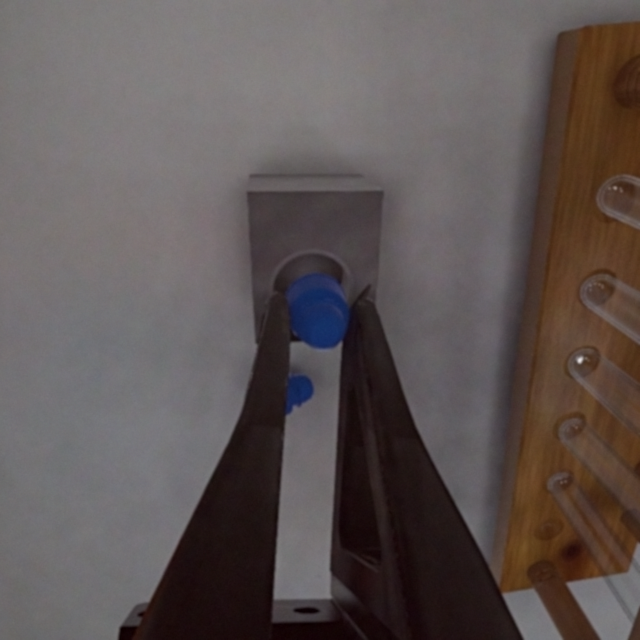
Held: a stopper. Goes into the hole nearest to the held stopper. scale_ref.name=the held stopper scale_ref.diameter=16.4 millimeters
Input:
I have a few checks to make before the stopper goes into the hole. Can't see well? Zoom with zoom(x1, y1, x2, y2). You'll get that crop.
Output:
zoom(230, 230, 370, 370)
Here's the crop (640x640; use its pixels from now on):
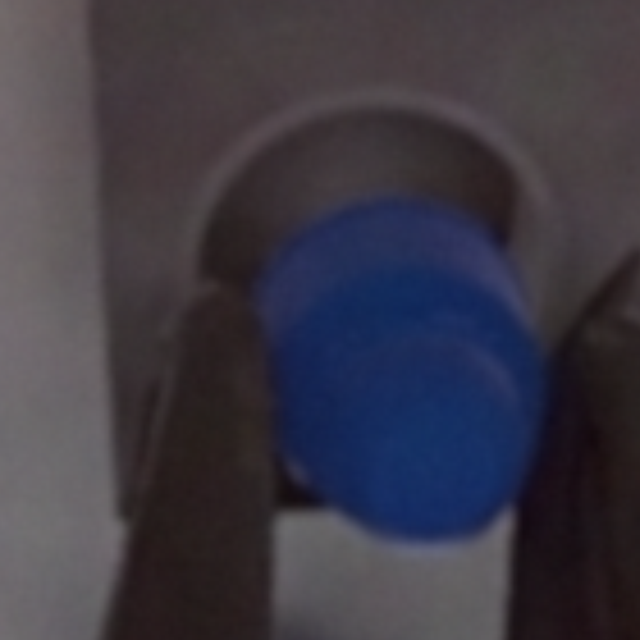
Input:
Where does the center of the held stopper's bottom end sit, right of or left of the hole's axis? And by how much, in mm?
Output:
0.0 mm
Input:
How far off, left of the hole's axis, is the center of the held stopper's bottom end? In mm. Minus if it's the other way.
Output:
0.0
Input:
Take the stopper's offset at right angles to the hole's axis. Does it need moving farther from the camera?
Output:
No.
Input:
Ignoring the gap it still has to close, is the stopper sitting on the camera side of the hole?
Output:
No
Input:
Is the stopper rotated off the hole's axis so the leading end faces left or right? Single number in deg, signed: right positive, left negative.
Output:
-0.5
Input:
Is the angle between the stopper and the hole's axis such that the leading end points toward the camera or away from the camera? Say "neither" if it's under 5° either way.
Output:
neither
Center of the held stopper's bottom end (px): (388, 330)
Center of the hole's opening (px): (373, 276)
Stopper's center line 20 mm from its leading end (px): (433, 483)
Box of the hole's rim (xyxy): [196, 106, 548, 435]
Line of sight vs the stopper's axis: 23.3°
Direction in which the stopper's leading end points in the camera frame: [-0.12, -0.41, 0.90]
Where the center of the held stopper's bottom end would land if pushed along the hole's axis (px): (381, 304)
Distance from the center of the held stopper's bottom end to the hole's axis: 1.9 mm
